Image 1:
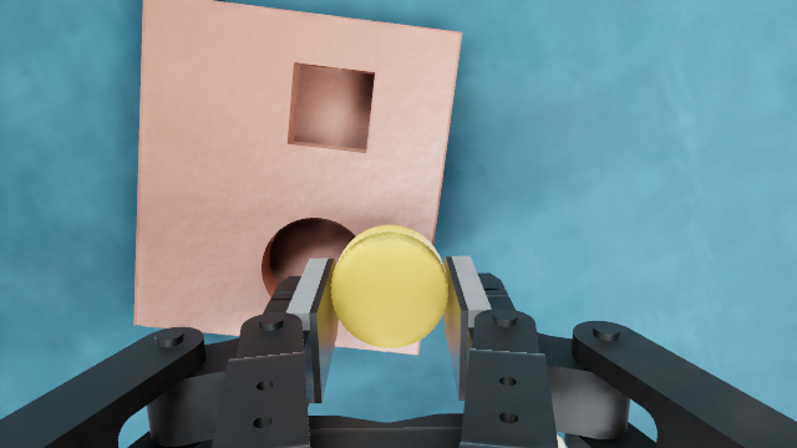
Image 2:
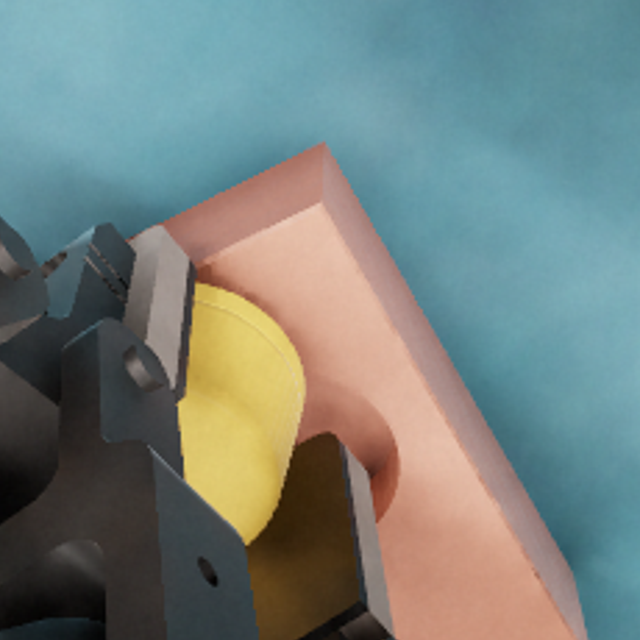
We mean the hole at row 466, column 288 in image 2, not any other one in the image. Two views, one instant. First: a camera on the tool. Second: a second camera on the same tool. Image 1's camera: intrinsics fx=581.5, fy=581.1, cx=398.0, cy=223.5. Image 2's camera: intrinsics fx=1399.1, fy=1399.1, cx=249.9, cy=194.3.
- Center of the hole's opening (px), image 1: (315, 270)
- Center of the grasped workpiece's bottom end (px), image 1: (390, 278)
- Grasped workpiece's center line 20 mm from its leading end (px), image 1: (389, 291)
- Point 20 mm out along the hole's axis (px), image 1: (305, 292)
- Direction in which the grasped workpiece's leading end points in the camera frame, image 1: [-0.01, -0.07, 1.00]
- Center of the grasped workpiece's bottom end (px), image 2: (191, 380)
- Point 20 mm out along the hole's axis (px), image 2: (281, 555)
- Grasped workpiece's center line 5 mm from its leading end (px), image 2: (183, 402)
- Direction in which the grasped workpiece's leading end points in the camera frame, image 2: [0.17, -0.46, 0.87]
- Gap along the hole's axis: 7.1 mm
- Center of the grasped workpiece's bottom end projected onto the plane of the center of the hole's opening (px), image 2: (196, 353)
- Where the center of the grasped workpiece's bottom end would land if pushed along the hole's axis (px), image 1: (390, 271)
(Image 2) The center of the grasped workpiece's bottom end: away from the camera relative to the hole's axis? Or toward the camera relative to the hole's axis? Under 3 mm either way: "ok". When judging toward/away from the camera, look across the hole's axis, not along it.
Toward
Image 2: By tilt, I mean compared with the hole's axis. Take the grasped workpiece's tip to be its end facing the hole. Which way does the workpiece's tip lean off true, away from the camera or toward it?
Toward
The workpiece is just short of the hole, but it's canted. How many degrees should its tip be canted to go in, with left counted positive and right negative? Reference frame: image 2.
+5°
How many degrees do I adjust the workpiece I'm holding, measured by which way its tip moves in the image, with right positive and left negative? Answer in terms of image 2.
-5°
